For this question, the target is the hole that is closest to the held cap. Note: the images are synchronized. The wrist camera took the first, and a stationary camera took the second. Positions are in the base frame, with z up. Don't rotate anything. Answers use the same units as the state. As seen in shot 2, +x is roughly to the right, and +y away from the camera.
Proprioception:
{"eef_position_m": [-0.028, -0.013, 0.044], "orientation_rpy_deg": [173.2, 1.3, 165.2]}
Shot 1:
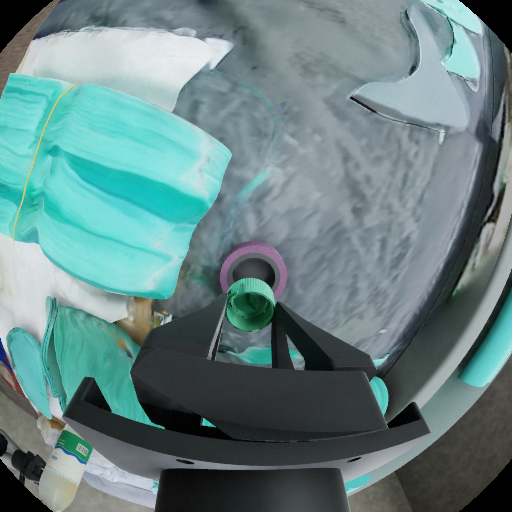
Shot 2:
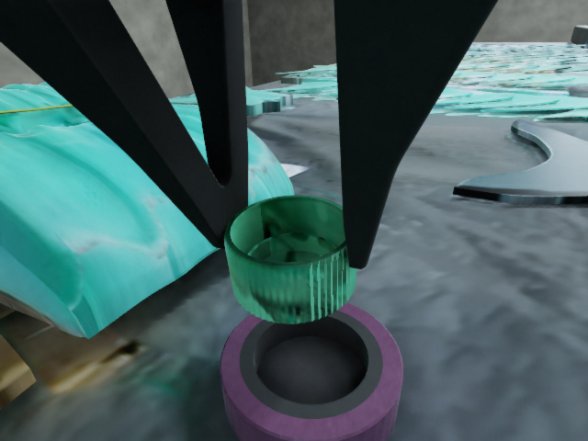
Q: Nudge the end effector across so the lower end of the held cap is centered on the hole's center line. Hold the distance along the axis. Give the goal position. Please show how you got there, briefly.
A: Now at [-0.028, -0.013, 0.044]
Move by [0.004, 0.002, 0.000]
x: -0.028 + 0.004 = -0.024
y: -0.013 + 0.002 = -0.011
z: 0.044 + 0.000 = 0.044
=> [-0.024, -0.011, 0.044]
